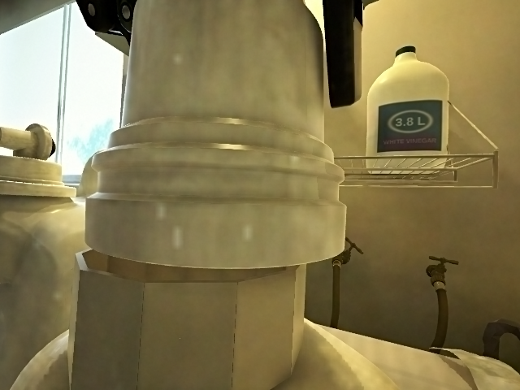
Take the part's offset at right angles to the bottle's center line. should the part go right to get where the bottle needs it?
no
